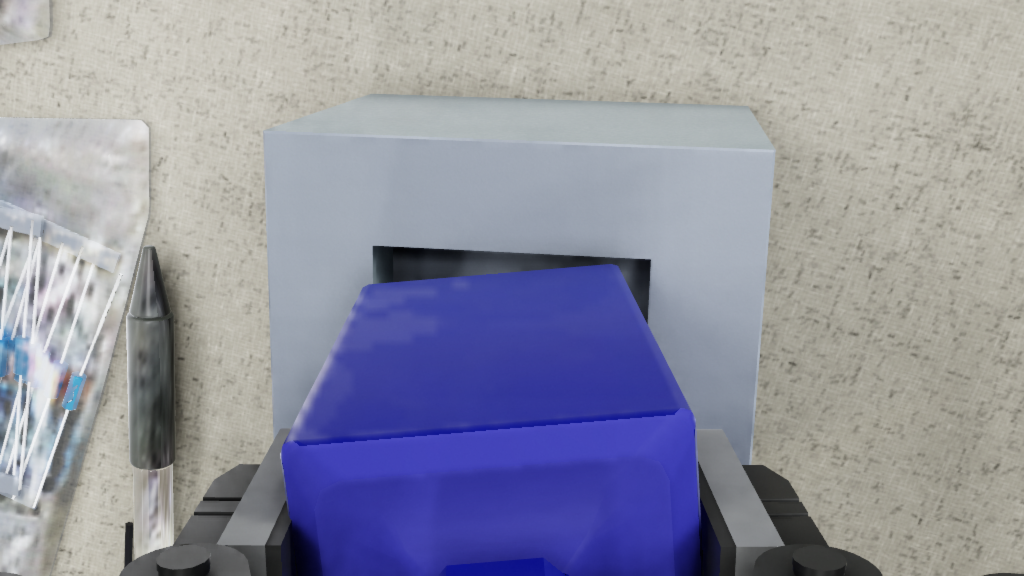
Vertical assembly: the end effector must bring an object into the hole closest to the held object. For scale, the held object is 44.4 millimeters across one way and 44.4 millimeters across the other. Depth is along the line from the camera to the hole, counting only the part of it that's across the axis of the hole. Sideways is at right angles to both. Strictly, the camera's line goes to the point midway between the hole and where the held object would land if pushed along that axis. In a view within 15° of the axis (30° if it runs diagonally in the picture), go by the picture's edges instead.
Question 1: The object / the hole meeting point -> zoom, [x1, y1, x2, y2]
[300, 56, 820, 576]
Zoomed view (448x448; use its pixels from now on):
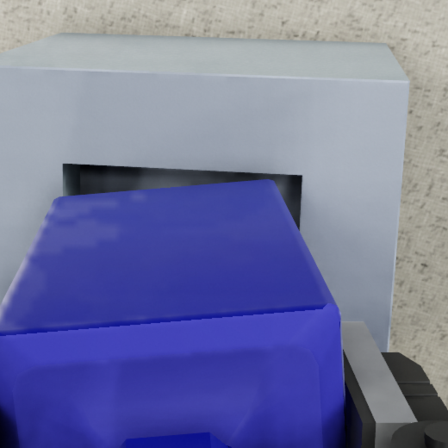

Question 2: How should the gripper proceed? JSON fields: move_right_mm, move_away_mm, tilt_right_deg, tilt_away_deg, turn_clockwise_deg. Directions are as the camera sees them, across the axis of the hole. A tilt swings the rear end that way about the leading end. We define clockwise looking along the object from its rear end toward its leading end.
{"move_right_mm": 0.2, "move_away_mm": 0.0, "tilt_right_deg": -7, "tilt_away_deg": 4, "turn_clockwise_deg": 6}

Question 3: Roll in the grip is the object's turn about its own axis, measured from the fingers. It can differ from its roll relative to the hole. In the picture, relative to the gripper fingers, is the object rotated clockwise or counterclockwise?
It's rotated counterclockwise.

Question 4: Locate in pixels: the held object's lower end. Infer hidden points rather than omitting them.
[173, 293]

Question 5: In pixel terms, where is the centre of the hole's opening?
[178, 283]

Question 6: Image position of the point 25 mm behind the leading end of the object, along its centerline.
[173, 337]

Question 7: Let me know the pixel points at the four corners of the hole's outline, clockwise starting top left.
[61, 162], [303, 173], [291, 401], [64, 384]

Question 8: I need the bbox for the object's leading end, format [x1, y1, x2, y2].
[52, 177, 288, 403]

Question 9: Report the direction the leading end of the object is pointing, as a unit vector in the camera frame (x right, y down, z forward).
[-0.01, -0.22, 0.98]

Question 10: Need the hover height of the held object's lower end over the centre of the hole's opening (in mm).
6.3

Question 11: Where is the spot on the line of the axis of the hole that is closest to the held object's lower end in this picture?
[174, 293]

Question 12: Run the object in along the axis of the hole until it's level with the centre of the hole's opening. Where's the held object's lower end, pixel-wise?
[177, 283]
